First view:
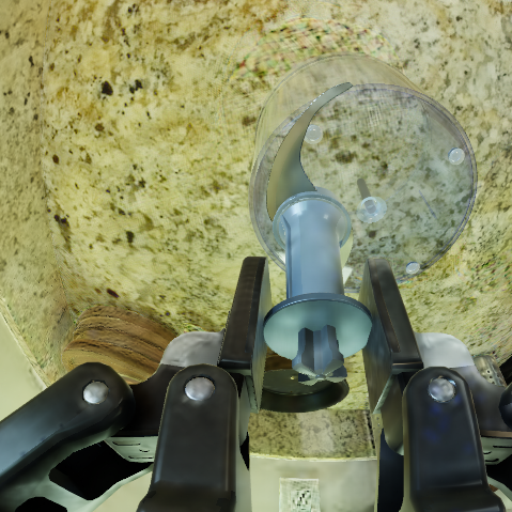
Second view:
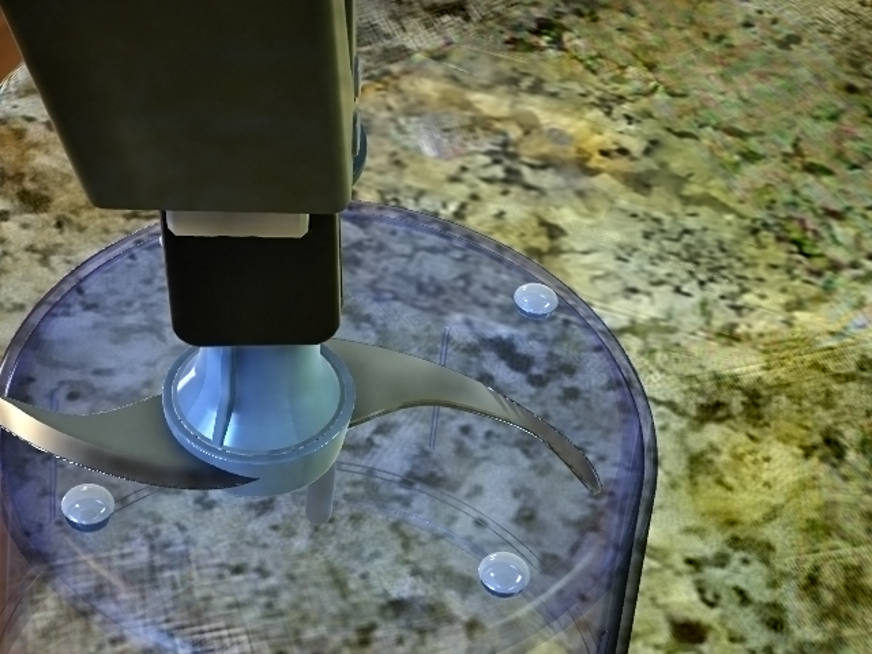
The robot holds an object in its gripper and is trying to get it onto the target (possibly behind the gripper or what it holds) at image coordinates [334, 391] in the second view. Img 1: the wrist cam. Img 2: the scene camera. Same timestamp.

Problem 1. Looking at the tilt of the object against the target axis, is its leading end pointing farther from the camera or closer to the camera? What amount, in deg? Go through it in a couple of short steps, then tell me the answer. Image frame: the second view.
Leading end at [258, 434]
10 mm back along its center line: [259, 388]
If it were straight, that would be at [261, 387]
The difference has a component of 1.0 px closer to the camera
At about 4.69 px/mm, that's 1.0 / 4.69 = 0.2 mm
Its back end leans asin(0.2 / 10) = 1° that way, so its leading end points farther from the camera
So: Farther, 1°

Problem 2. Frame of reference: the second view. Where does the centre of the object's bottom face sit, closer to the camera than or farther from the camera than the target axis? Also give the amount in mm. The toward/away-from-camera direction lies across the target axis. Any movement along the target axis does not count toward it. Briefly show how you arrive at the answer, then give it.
The second view: leading end at [258, 434], target at [334, 391]
The first view: leading end at [311, 215], target at [372, 214]
Let g be the gap along the axis, d the offset away from the second view's camera, and s the offset to the right in the second view
s ≈ -11.8 mm
In the second view it looks -7.7 mm out along the axis: 0.72 g + 0.7 d + 0.02 s = -7.7
In the first view it looks -22.1 mm across the axis (right is positive): 0.9 d - 0.44 s = -22.1
Solving: g = 19.1 mm, d = -30.3 mm
So: Closer, 30.3 mm

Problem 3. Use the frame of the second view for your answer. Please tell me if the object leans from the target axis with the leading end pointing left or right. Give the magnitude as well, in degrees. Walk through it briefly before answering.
Leading end at [258, 434]
10 mm back along its center line: [259, 388]
If it were straight, that would be at [261, 387]
The difference has a component of 1.8 px left
At about 6.73 px/mm, that's 1.8 / 6.73 = 0.3 mm
Its back end leans asin(0.3 / 10) = 2° that way, so its leading end points right
So: Right, 2°
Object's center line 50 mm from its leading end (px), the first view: [316, 315]
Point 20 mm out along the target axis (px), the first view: [382, 239]
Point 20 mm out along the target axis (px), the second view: [343, 305]
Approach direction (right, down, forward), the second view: [-0.11, 0.74, 0.67]
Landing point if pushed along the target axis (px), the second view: [252, 518]
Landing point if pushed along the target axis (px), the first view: [309, 191]

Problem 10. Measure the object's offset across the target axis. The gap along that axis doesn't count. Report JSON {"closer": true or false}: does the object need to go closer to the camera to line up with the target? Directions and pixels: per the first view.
{"closer": false}

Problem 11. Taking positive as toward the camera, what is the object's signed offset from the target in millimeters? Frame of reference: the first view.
+20.6 mm
